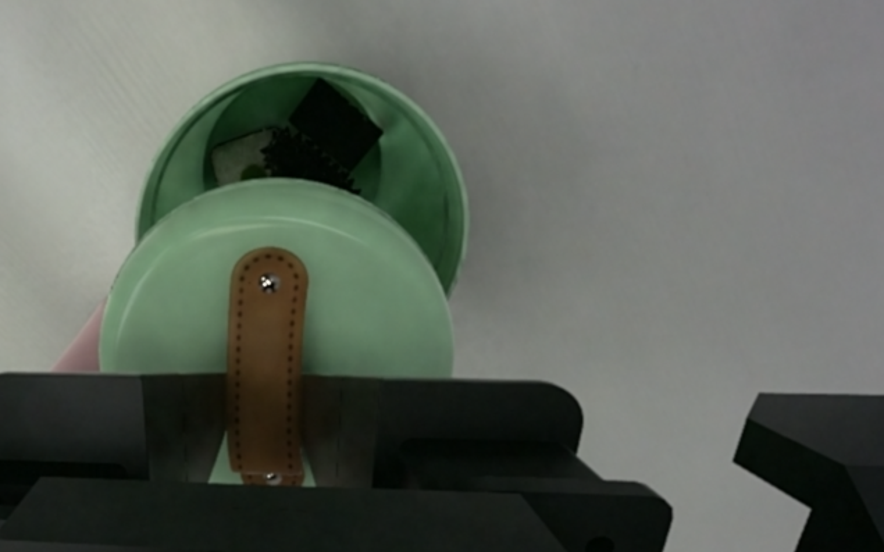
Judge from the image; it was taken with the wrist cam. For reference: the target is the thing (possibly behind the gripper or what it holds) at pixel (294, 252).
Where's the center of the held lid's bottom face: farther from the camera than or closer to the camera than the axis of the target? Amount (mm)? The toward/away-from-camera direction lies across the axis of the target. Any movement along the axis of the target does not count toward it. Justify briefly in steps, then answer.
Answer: Leading end at (270, 353), target at (294, 252)
Gap along the axis ≈ 7.0 mm
Pushed straight on, it lands at (271, 343)
Its miss has a component of 90.6 px farther from the camera
Scale that way ≈ 2.79 px/mm
Offset = 90.6 / 2.79 = 32.5 mm
Final answer: 32.5 mm farther
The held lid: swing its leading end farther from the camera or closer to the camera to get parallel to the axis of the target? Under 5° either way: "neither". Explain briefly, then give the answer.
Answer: Leading end at (270, 353)
30 mm back along its center line: (271, 400)
If it were straight, that would be at (268, 404)
The difference has a component of 4.0 px closer to the camera
At about 2.94 px/mm, that's 4.0 / 2.94 = 1.4 mm
Its tail end leans asin(1.4 / 30) = 3° that way, so its leading end points farther from the camera
Final answer: neither
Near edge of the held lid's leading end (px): (269, 178)
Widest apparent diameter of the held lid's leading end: 339 px
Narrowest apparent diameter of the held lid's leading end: 305 px
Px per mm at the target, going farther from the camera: 3.1
